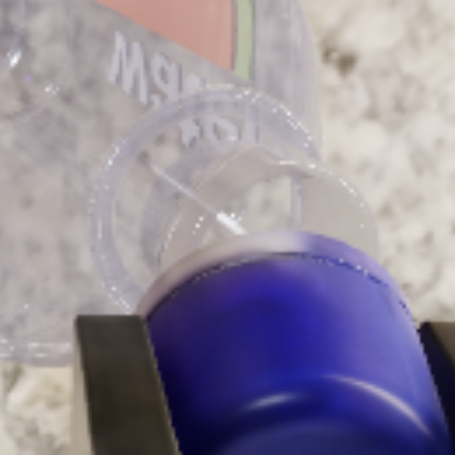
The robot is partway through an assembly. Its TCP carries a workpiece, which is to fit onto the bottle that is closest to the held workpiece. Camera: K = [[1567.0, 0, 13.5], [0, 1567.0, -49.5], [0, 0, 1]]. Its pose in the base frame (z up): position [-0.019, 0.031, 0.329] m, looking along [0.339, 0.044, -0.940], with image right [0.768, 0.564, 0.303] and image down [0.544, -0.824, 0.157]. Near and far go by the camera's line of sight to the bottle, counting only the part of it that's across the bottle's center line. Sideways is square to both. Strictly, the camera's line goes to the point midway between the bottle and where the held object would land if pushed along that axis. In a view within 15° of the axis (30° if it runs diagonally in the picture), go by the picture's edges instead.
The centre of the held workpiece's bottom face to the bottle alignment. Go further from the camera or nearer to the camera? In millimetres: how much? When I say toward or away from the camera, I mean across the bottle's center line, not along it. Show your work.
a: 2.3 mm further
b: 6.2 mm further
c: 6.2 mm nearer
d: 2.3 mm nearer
Leading end at [268, 344], bottle at [282, 268]
Gap along the axis ≈ 10.0 mm
Pushed straight on, it lands at [228, 309]
Its miss has a component of 17.2 px nearer to the camera
Scale that way ≈ 7.56 px/mm
Offset = 17.2 / 7.56 = 2.3 mm
Answer: a
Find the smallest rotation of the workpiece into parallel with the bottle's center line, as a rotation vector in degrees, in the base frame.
[-24, 3, 0]
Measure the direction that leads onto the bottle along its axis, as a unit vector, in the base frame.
[0.00, 0.00, -1.00]
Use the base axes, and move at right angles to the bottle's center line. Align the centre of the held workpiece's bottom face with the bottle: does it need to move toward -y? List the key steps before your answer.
Move toward the bottom of the picture ≈ -7.5 mm, along [-0.08, -1.00, 0.00]
Move further from the camera ≈ 2.3 mm, along [1.00, -0.08, 0.00]
y: -7.5 × -1.0 + 2.3 × -0.08 = 7.3 mm
Answer: No
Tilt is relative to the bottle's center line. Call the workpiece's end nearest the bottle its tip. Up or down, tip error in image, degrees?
Up 25°
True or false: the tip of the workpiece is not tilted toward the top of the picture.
False
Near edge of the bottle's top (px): [206, 206]
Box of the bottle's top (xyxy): [180, 160, 380, 373]
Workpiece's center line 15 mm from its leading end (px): [290, 447]
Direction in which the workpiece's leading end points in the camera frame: [0.00, -0.45, 0.89]
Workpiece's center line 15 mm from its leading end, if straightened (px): [338, 404]
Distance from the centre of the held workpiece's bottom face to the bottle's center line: 7.8 mm
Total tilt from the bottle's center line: 25 degrees
